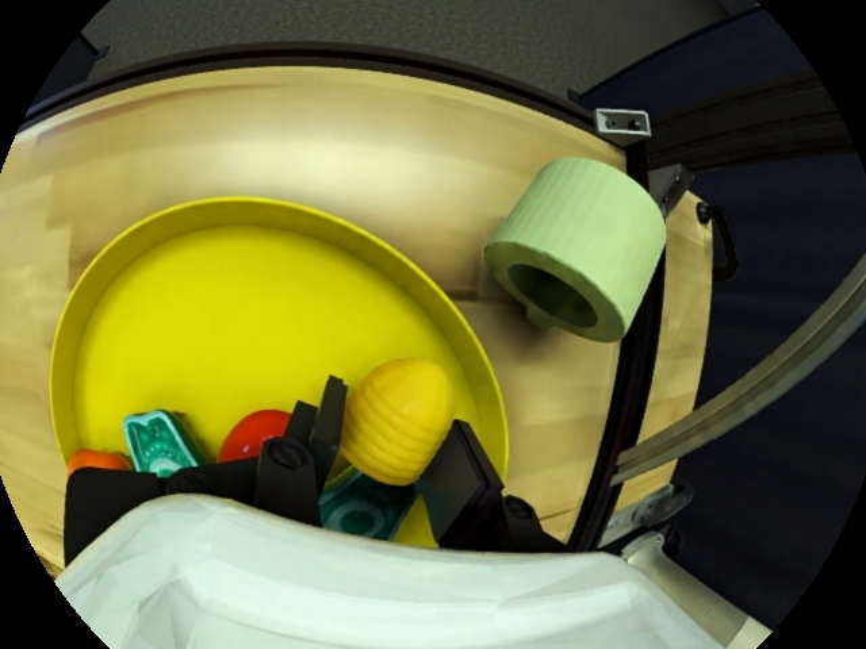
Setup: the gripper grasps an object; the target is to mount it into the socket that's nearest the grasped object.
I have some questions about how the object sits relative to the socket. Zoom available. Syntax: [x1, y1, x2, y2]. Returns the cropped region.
[300, 100, 710, 510]
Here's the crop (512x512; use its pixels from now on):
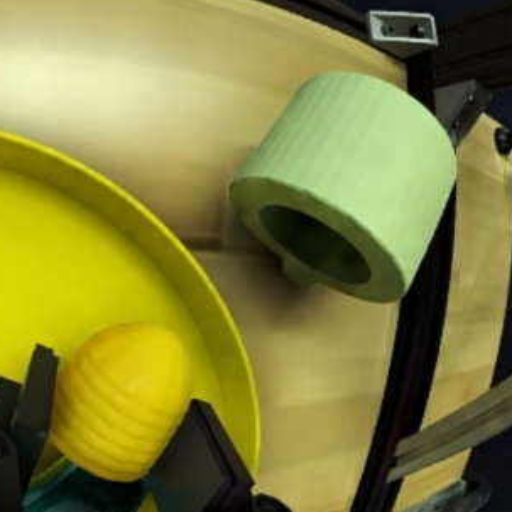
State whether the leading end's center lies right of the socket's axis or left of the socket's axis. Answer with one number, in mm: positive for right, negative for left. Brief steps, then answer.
Leading end at [171, 329], socket at [313, 247]
Gap along the axis ≈ 43.8 mm
Pushed straight in, it lands at [255, 206]
Its miss has a component of 71.1 px left
Scale that way ≈ 3.35 px/mm
Offset = 71.1 / 3.35 = 21.2 mm
=> -21.2
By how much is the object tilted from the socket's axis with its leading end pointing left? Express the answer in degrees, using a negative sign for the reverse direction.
-2
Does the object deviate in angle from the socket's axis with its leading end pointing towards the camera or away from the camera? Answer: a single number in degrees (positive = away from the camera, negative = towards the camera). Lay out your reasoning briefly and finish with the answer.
Leading end at [171, 329]
30 mm back along its center line: [113, 406]
If it were straight, that would be at [112, 413]
The difference has a component of 4.8 px away from the camera
At about 0.98 px/mm, that's 4.8 / 0.98 = 4.9 mm
Its rear end leans asin(4.9 / 30) = 9° that way, so its leading end points towards the camera
=> -9
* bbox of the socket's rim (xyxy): [258, 205, 371, 284]
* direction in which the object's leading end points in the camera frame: [0.58, -0.81, -0.11]
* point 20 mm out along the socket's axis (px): [279, 302]
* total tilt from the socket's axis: 10 deg
